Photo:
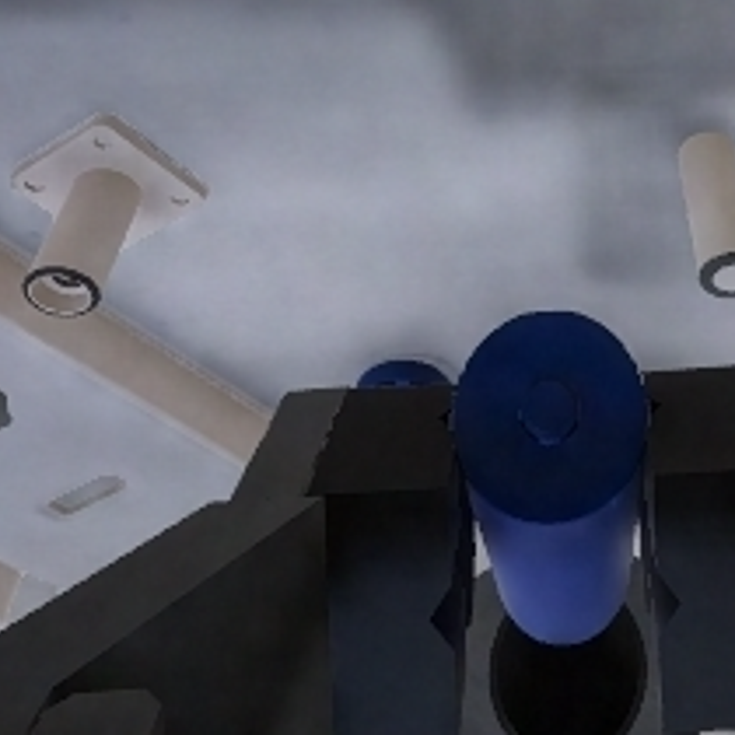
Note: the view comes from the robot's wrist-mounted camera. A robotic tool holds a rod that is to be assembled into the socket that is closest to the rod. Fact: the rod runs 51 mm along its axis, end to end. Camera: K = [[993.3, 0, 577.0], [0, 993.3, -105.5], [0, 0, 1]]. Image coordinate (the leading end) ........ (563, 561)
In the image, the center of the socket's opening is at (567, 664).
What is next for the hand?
Tilt the rod's rear end 14° further from the camera, pivoting on its leading end. Shift the rod 4.0 mm nearer to the camera. Then guide it straight in.

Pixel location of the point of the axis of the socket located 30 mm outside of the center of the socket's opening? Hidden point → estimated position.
(556, 529)

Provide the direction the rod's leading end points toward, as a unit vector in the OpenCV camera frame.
[0.01, 0.70, 0.71]

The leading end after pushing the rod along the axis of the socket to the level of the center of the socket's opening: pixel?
(568, 624)
